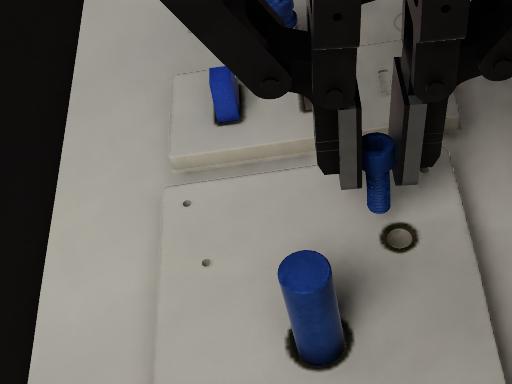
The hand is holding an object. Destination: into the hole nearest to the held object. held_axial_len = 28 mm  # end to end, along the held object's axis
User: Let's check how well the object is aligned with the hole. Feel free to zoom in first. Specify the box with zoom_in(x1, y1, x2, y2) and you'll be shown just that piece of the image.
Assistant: zoom_in(300, 140, 450, 290)
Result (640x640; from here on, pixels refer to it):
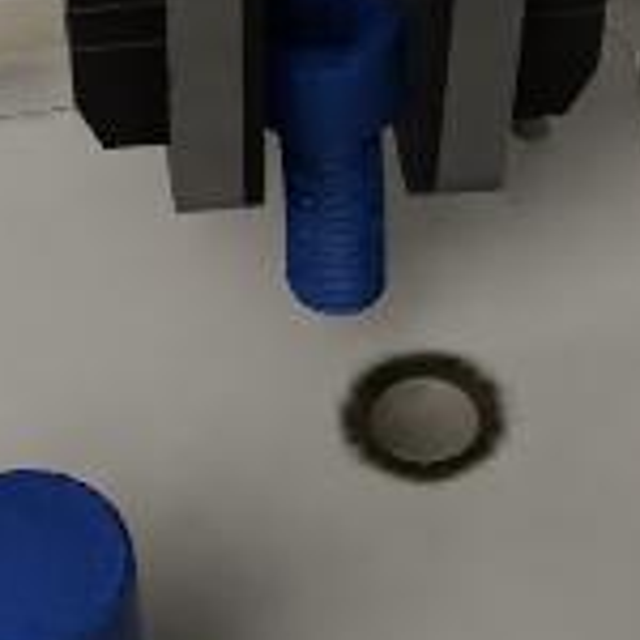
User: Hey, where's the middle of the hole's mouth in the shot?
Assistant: (424, 415)
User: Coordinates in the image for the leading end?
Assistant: (336, 282)
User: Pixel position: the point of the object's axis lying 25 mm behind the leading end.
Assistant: (322, 46)
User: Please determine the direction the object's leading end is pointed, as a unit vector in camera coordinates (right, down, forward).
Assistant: [0.14, 0.73, 0.67]
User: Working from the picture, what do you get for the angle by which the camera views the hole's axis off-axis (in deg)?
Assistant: 37°
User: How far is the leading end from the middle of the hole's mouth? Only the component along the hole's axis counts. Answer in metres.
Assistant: 0.014 m
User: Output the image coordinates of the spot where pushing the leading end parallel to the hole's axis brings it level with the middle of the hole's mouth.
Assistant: (346, 388)
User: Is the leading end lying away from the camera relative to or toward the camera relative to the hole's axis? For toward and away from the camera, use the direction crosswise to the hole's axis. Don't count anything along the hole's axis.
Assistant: away
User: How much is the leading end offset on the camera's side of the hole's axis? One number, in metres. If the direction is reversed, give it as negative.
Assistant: -0.003
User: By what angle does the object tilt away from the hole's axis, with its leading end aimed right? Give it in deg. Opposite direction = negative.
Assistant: -1
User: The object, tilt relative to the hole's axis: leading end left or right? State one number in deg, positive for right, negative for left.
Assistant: -1
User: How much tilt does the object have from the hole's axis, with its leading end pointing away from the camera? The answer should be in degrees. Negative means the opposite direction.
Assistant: -7
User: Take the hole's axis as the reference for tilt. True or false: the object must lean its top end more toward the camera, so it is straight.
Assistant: True
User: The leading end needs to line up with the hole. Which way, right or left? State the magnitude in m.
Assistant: right, 0.006 m
